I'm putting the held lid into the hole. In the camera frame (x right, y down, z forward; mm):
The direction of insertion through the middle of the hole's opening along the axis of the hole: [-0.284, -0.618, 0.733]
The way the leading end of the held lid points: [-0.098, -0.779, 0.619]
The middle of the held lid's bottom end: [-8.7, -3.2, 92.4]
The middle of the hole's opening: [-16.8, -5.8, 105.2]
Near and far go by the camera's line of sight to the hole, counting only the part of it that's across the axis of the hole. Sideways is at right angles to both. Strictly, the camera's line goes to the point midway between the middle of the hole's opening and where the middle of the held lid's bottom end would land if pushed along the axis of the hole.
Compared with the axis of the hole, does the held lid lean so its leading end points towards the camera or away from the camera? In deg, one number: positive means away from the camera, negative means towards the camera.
-9.7

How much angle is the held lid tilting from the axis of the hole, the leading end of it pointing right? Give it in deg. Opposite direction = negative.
12.3

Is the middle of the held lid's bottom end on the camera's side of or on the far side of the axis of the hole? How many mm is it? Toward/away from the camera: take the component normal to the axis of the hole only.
camera's side, 5.4 mm

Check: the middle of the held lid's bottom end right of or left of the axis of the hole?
right
